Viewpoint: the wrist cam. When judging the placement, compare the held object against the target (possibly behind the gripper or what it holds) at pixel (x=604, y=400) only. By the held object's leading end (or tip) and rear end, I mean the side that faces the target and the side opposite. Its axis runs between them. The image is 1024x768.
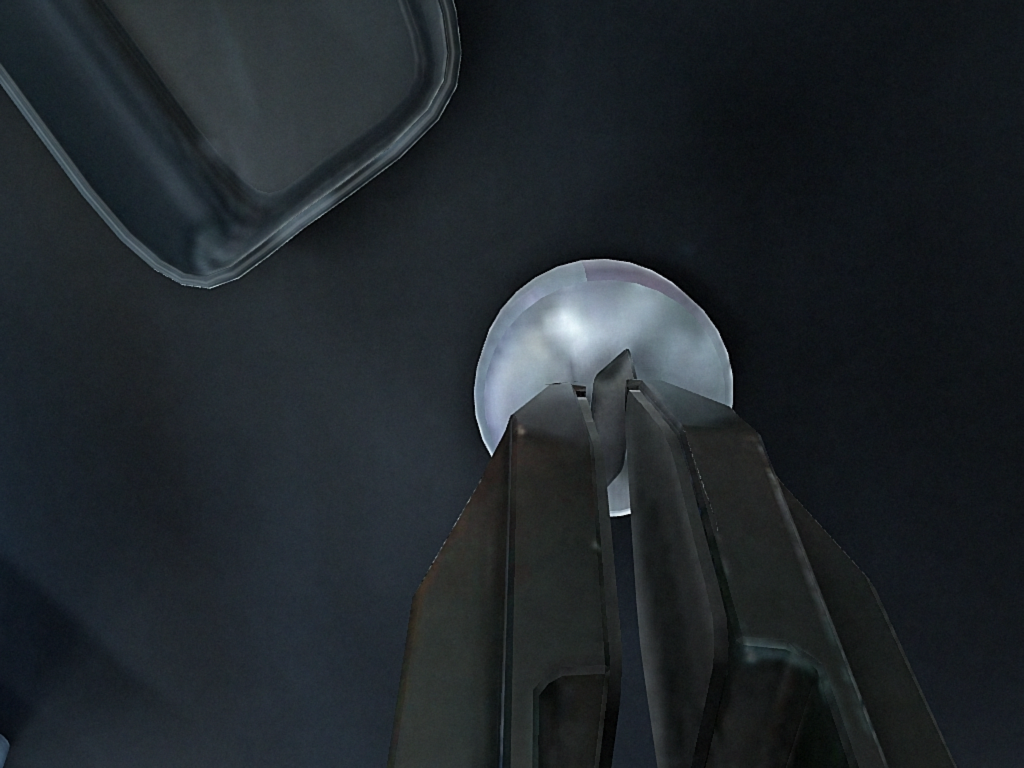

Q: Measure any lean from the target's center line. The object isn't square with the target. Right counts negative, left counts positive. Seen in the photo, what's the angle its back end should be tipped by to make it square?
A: 6°
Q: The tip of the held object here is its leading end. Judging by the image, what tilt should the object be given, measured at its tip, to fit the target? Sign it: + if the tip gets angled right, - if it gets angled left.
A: 6°
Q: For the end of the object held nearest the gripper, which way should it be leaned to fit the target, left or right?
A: left
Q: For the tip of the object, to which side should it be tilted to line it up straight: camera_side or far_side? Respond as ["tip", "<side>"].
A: ["tip", "camera_side"]
